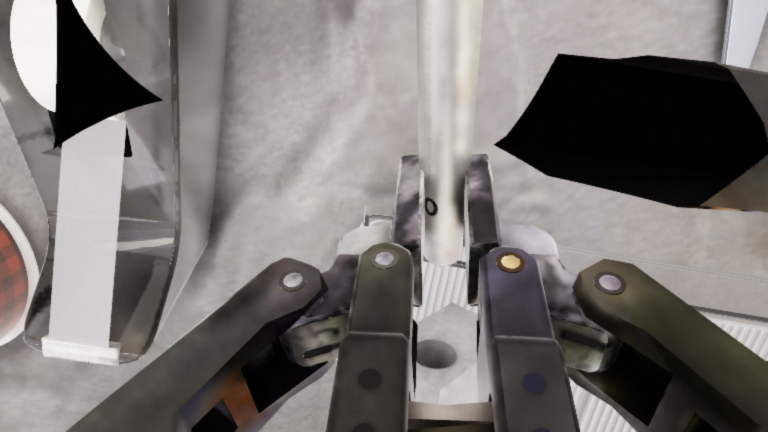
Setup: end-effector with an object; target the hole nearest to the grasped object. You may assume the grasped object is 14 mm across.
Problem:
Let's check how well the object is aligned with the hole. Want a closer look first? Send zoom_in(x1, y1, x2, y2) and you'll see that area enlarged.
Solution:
zoom_in(220, 42, 610, 432)
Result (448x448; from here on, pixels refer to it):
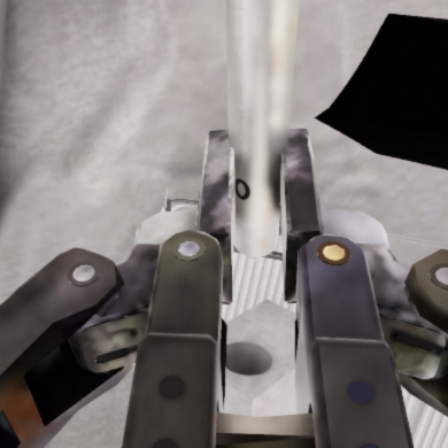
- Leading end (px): (254, 257)
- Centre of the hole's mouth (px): (245, 358)
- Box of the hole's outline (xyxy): [218, 342, 272, 375]
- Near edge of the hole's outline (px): (243, 374)
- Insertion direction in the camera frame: [-0.06, 0.93, 0.36]
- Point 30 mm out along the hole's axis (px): (255, 272)
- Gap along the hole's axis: 35.2 mm
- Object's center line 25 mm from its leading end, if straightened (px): (264, 175)
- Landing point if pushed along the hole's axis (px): (243, 358)
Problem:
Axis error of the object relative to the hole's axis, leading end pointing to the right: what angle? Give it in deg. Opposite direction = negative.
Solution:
3
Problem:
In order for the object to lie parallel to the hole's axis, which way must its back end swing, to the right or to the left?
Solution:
Right
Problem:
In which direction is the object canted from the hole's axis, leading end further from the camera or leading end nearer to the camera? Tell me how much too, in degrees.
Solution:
27 degrees further
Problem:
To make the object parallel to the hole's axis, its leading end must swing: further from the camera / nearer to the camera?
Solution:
Nearer
